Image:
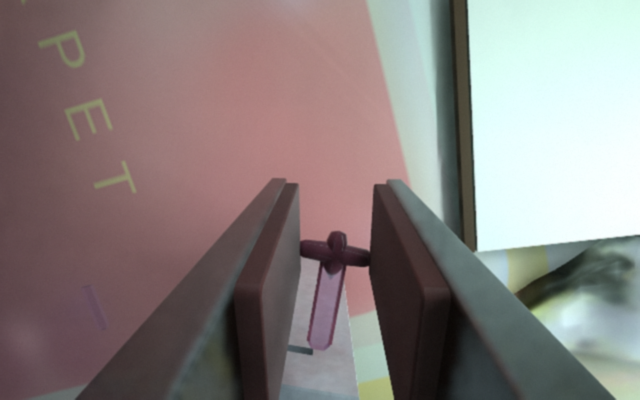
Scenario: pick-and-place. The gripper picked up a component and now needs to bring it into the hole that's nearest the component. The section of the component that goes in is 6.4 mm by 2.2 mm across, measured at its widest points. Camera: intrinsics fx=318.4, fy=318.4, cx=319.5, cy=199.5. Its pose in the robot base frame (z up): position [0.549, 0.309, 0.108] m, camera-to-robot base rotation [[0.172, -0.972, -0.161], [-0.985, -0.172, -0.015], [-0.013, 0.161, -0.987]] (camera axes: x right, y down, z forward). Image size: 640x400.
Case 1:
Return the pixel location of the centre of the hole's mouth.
(300,349)
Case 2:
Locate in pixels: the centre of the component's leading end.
(317,347)
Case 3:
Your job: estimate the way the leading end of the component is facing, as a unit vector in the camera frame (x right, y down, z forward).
[-0.16, 0.97, 0.16]
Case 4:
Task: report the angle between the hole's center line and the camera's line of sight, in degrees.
55°
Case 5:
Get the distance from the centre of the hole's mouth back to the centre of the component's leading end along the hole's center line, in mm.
4.5 mm
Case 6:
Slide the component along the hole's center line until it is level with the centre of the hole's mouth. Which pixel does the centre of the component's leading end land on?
(315,362)
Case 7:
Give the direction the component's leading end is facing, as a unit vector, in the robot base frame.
[-1.00, -0.01, 0.00]
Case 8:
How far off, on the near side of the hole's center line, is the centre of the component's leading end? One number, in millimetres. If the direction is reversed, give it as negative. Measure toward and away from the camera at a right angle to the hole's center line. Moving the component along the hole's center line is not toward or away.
4.0
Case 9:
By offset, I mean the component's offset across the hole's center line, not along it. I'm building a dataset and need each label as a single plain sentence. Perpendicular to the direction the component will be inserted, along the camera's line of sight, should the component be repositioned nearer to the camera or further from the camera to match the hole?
It should be repositioned further from the camera.
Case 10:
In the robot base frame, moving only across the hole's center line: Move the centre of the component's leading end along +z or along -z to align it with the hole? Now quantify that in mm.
-z, 4.3 mm
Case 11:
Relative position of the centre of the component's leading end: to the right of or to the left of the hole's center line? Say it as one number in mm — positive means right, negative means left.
4.5
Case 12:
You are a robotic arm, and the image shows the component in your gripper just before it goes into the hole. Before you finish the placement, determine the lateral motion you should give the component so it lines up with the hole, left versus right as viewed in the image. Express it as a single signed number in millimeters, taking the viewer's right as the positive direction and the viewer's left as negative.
-4.5 mm
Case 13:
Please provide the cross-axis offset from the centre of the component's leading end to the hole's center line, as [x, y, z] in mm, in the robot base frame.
[0.0, 4.2, -4.3]
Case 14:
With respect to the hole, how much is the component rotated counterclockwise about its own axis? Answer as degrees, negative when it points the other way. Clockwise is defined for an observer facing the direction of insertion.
0
